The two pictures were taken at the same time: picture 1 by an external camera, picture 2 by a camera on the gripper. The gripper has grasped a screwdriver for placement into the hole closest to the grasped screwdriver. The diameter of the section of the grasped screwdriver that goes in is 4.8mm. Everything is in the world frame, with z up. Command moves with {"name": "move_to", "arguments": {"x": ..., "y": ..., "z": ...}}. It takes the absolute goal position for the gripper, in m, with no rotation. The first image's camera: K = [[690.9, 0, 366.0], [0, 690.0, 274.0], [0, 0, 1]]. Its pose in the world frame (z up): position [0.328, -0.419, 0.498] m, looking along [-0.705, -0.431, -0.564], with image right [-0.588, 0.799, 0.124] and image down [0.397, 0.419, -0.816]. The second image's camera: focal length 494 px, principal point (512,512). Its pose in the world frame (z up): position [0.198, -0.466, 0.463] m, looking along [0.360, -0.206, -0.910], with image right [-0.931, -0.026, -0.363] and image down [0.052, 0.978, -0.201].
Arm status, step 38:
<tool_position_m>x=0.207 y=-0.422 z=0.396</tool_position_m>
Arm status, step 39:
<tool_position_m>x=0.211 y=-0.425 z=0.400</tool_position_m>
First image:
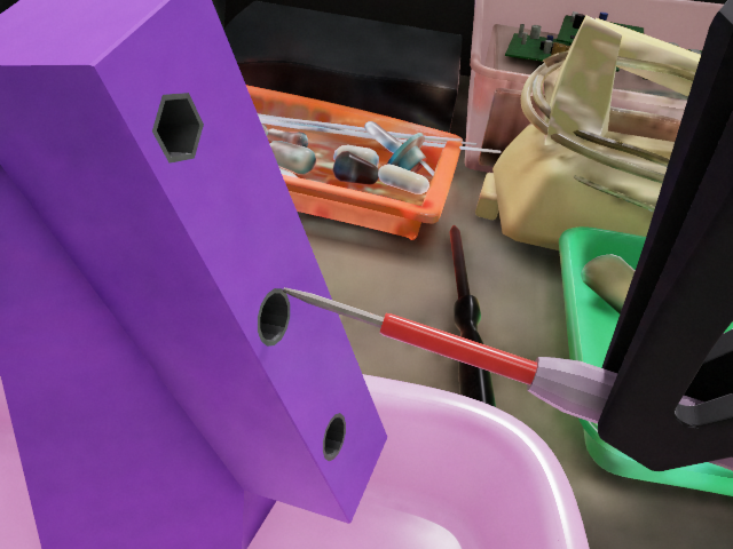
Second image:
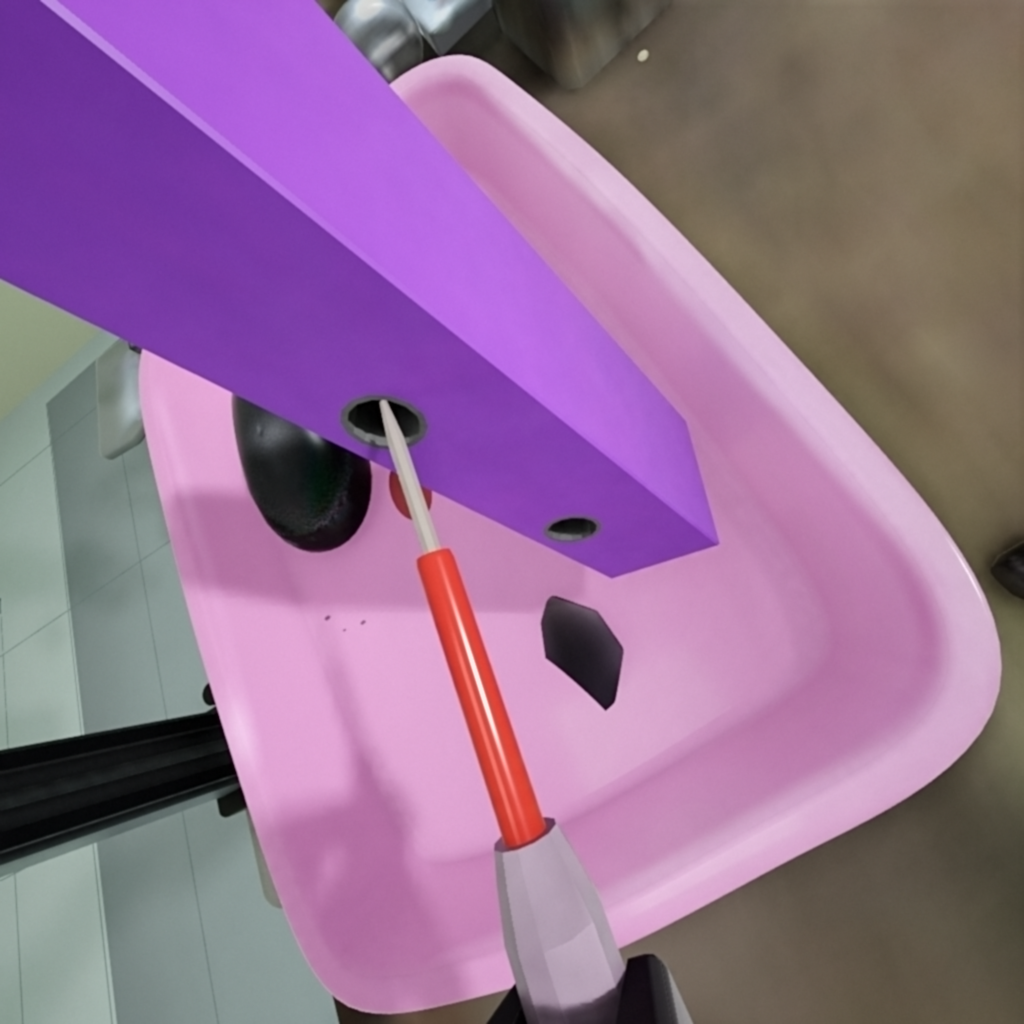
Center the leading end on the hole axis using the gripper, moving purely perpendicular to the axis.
{"name": "move_to", "arguments": {"x": 0.214, "y": -0.423, "z": 0.395}}

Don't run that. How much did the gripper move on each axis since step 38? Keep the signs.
x=0.004 y=-0.003 z=0.004
